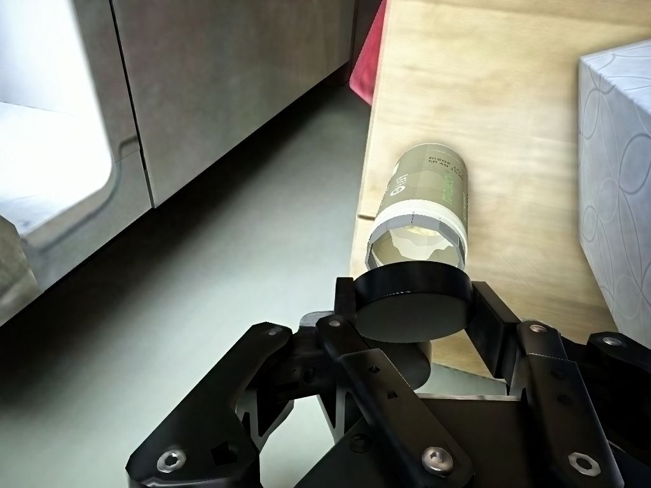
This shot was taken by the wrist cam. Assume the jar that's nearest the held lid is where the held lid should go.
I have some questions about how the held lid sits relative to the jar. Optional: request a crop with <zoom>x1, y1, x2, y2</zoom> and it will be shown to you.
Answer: <zoom>320, 180, 530, 390</zoom>
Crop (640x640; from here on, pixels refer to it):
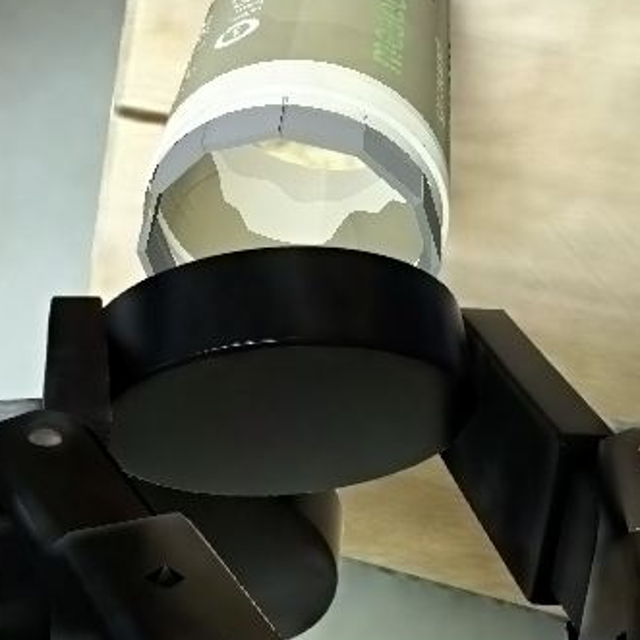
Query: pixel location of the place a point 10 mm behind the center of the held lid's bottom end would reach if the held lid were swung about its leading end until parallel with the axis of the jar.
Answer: [260, 390]
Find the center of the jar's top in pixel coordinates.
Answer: [282, 259]
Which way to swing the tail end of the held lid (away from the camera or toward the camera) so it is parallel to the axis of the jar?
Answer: Toward
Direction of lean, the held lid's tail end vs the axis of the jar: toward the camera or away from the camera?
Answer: Away
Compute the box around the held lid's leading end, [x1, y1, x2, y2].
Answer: [86, 245, 459, 416]
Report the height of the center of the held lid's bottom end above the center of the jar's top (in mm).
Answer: 19 mm
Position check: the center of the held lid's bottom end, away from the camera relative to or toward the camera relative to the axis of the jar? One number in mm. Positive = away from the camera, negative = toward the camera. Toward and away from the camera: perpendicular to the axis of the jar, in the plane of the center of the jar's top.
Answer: 1
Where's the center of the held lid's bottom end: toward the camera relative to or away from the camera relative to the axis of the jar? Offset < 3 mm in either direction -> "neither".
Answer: neither
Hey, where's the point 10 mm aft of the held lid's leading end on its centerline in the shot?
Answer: [277, 408]
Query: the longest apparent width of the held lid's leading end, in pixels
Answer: 376 px
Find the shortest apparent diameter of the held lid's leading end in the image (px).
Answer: 169 px
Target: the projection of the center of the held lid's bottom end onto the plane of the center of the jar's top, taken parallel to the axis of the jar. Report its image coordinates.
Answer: [282, 261]
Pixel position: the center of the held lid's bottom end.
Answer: [268, 341]
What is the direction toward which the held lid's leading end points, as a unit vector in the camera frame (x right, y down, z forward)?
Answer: [0.01, -0.82, 0.57]
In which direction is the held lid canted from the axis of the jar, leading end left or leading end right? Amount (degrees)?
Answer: Left, 15°
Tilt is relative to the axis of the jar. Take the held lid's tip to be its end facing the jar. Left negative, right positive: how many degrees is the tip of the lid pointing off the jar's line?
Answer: -15°
